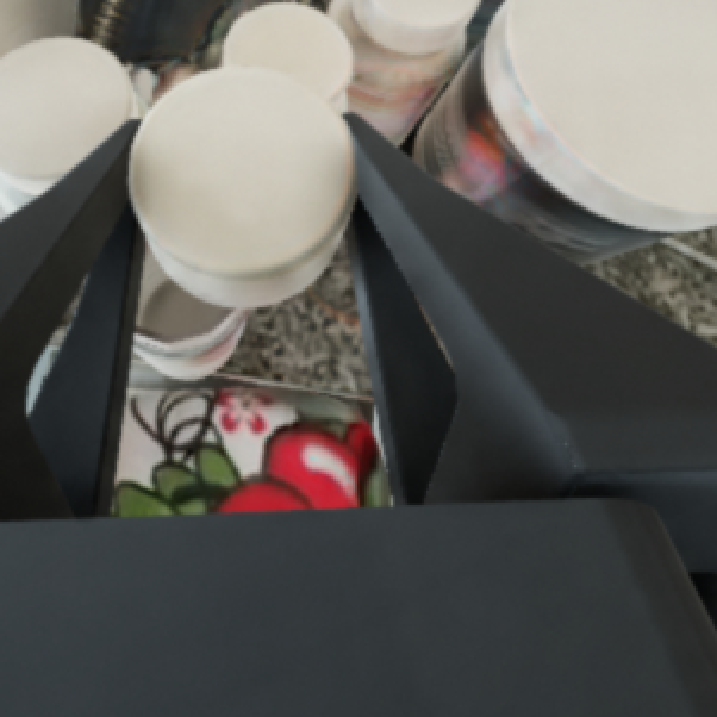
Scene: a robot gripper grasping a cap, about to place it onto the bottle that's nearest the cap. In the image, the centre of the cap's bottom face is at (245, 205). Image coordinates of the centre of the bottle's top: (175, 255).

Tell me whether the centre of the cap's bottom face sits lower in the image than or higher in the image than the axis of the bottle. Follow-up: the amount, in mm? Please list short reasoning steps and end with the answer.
Leading end at (245, 205), bottle at (175, 255)
Gap along the axis ≈ 12.9 mm
Pushed straight on, it lands at (242, 223)
Its miss has a component of 33.4 px up in the image
Scale that way ≈ 4.68 px/mm
Offset = 33.4 / 4.68 = 7.1 mm
=> Higher, 7.1 mm
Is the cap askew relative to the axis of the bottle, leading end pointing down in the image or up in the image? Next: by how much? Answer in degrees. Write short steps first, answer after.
Leading end at (245, 205)
20 mm back along its center line: (243, 163)
If it were straight, that would be at (250, 171)
The difference has a component of 7.7 px up in the image
At about 5.53 px/mm, that's 7.7 / 5.53 = 1.4 mm
Its back end leans asin(1.4 / 20) = 4° that way, so its leading end points down in the image
=> Down, 4°
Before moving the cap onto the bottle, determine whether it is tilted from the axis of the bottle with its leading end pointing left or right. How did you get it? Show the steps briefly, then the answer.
Leading end at (245, 205)
20 mm back along its center line: (243, 163)
If it were straight, that would be at (250, 171)
The difference has a component of 7.1 px left
At about 5.81 px/mm, that's 7.1 / 5.81 = 1.2 mm
Its back end leans asin(1.2 / 20) = 3° that way, so its leading end points right
=> Right
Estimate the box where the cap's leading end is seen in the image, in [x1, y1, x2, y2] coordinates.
[146, 119, 343, 310]
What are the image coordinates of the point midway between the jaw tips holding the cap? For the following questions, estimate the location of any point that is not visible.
(243, 140)
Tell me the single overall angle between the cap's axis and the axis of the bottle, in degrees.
5°
